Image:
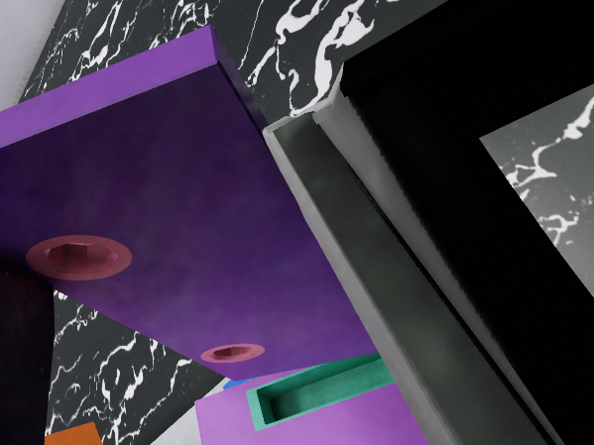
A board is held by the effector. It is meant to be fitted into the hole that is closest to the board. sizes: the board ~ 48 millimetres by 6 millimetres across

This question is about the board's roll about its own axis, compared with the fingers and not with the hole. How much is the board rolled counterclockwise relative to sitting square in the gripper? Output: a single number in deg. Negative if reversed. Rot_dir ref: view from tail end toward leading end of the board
-9.3
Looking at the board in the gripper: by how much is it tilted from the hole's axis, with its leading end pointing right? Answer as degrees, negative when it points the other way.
-1.5
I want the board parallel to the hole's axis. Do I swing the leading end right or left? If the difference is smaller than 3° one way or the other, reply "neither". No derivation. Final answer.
neither
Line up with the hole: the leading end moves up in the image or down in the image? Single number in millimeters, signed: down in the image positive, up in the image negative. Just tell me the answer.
-0.1
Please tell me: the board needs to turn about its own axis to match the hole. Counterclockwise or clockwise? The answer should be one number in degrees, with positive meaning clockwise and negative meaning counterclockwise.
-8.4
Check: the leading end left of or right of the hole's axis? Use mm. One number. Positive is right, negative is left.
-0.9
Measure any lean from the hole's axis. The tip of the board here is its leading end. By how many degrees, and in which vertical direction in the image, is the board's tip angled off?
5.5° up
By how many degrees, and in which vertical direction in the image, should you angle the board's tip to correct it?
5.5° down
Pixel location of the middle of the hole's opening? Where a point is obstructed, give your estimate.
x=332, y=381
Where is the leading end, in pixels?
x=306, y=356
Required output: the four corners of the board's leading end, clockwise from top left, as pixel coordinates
x=231, y=361, x=383, y=330, x=389, y=351, x=234, y=381
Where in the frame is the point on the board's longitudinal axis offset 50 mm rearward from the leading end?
x=252, y=310
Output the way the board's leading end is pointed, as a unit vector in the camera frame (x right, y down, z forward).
[0.42, 0.51, 0.75]
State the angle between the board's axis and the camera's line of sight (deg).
17.8°
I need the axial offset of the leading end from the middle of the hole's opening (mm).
27.3 mm
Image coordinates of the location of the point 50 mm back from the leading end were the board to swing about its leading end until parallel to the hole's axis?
x=245, y=291
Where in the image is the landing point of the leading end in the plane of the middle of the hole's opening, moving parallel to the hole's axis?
x=329, y=381
